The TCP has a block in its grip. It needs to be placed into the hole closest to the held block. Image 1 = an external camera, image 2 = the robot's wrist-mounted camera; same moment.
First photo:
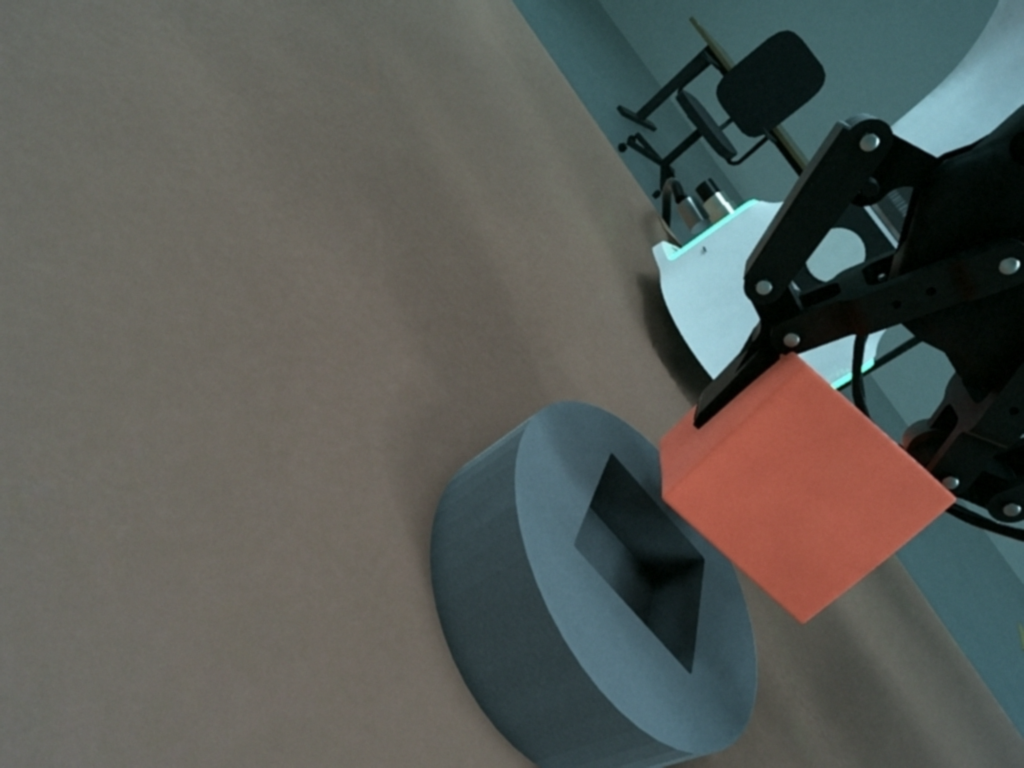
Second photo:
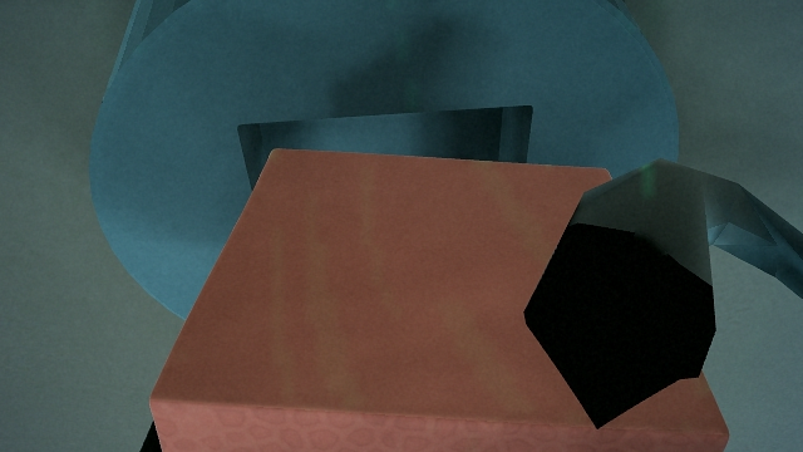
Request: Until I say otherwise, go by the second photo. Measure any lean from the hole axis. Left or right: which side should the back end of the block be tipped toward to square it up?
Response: Right
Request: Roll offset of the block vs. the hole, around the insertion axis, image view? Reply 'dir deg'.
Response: cw 3
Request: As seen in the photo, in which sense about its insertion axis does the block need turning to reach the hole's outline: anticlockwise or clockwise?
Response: anticlockwise
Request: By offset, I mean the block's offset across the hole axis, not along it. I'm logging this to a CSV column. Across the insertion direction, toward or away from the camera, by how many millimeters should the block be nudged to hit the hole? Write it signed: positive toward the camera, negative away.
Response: -7.2
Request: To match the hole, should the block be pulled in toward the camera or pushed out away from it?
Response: Pushed out
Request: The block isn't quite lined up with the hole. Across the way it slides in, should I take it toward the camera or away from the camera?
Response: away
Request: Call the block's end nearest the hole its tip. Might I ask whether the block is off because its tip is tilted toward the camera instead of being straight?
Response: No
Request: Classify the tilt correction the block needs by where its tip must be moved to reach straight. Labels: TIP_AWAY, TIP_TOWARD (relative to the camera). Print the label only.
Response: TIP_TOWARD
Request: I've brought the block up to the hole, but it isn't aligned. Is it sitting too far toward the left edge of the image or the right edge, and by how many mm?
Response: The right edge, 6.6 mm
